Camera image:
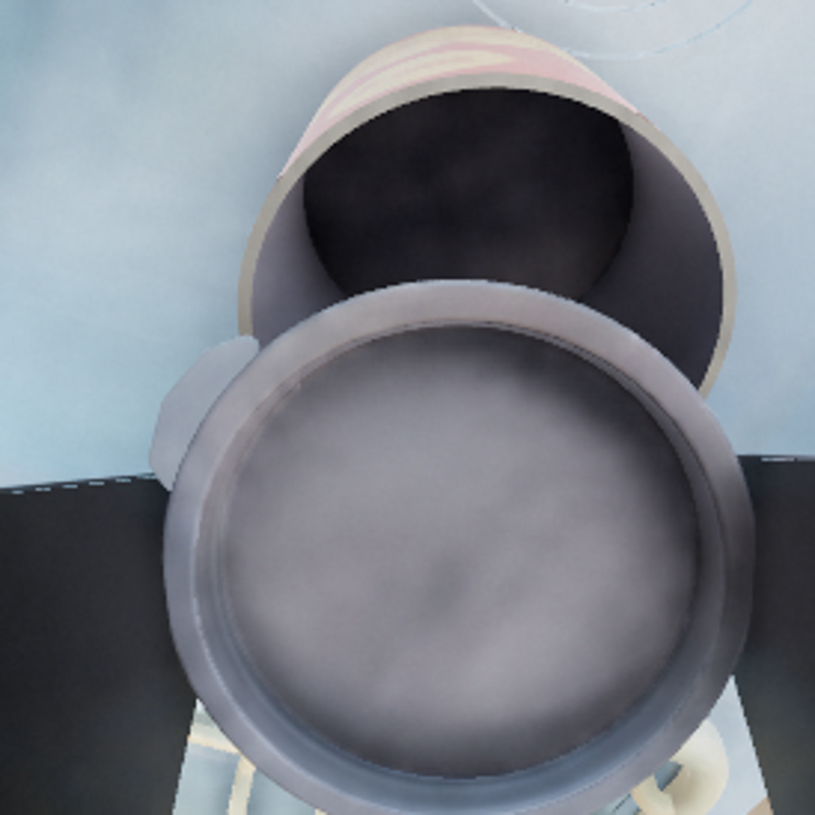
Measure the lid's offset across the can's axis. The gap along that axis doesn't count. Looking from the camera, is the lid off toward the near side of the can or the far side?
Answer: Far side
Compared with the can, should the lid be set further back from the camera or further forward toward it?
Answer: Further forward
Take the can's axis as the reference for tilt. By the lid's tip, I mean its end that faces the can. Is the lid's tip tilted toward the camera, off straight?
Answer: No.
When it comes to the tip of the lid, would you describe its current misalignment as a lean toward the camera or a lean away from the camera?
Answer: Away
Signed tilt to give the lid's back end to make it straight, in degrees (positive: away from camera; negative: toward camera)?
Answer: +22°
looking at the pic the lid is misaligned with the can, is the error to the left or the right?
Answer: to the left
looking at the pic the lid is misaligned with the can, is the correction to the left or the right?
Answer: to the right
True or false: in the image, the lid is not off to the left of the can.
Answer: False
